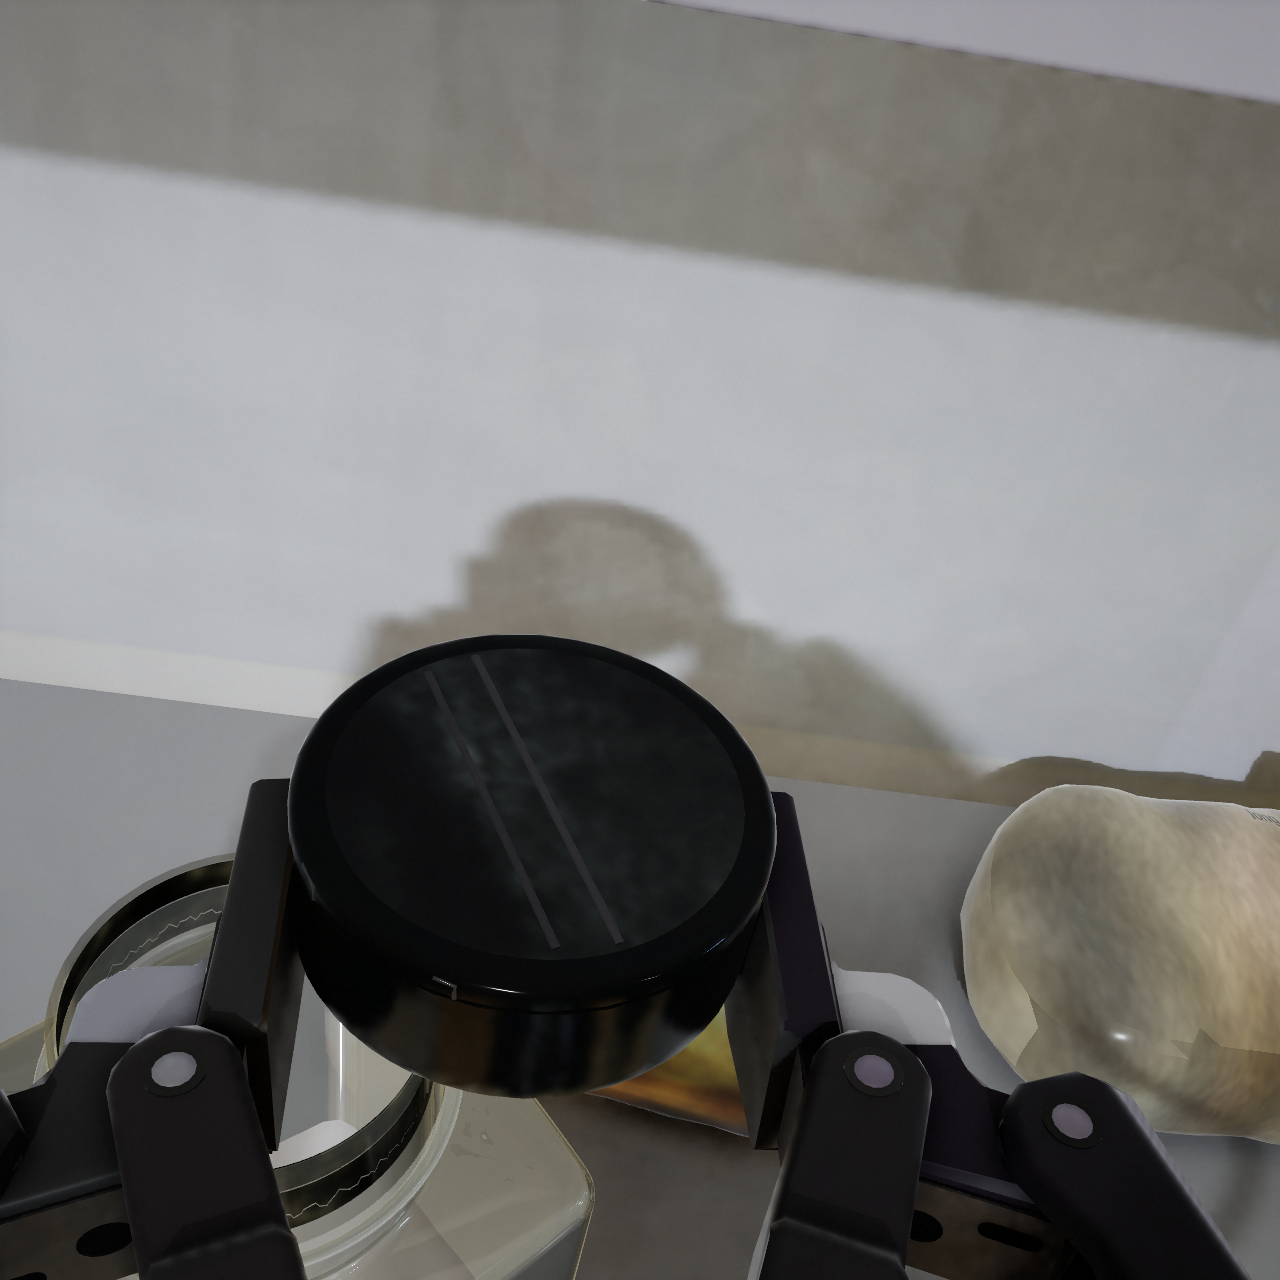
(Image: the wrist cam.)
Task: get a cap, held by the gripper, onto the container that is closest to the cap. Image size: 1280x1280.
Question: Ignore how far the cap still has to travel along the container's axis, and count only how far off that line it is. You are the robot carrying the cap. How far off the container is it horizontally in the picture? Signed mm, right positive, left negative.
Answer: +33 mm
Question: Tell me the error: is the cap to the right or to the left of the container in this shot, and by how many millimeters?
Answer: To the right, 33 millimeters
